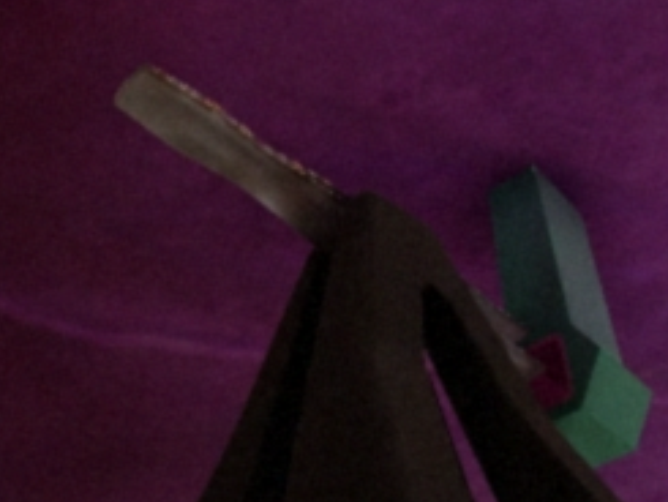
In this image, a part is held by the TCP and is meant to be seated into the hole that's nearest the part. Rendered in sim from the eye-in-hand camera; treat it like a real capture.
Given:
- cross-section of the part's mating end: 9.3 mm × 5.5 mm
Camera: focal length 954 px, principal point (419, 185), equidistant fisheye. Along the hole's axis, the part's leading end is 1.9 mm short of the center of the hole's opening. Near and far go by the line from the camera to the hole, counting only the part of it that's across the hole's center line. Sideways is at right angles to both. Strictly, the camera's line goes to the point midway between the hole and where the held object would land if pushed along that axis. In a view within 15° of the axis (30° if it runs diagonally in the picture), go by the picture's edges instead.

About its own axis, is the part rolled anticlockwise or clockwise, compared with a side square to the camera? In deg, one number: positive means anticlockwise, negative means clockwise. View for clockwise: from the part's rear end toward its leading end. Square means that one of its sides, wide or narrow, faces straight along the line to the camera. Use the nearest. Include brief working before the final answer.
Across its leading end, its midline runs from (516, 366) to (539, 349)
Square to the camera, that would run from (519, 370) to (536, 345)
So it's rolled about 26° clockwise
Final answer: -26

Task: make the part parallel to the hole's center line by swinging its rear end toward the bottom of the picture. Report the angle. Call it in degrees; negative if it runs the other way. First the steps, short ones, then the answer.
Leading end at (527, 357)
50 mm back along its center line: (313, 210)
If it were straight, that would be at (323, 195)
The difference has a component of 18.2 px toward the bottom of the picture
At about 7.54 px/mm, that's 18.2 / 7.54 = 2.4 mm
Its rear end leans asin(2.4 / 50) = 3° that way, so its leading end points toward the top of the picture
Final answer: -3

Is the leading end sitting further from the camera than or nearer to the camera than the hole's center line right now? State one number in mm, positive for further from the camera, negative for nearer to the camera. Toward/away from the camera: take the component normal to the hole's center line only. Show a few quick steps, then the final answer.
Leading end at (527, 357), hole at (544, 374)
Gap along the axis ≈ 1.9 mm
Pushed straight in, it lands at (533, 362)
Its miss has a component of 15.6 px further from the camera
Scale that way ≈ 4.45 px/mm
Offset = 15.6 / 4.45 = 3.5 mm
Final answer: 3.5

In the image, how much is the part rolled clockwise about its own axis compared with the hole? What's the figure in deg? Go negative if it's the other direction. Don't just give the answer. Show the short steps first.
Across its leading end, its midline runs from (516, 366) to (539, 349)
Matched to the hole, that would run from (515, 364) to (540, 351)
So it's rolled about 11° anticlockwise
Final answer: -11

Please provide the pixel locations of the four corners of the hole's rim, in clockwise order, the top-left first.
(521, 355), (558, 337), (569, 393), (529, 411)

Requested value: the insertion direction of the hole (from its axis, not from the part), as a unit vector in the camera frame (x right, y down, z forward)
[0.61, 0.54, 0.58]

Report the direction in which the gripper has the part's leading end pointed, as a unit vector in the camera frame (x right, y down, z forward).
[0.64, 0.50, 0.58]

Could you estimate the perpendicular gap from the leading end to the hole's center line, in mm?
3.5
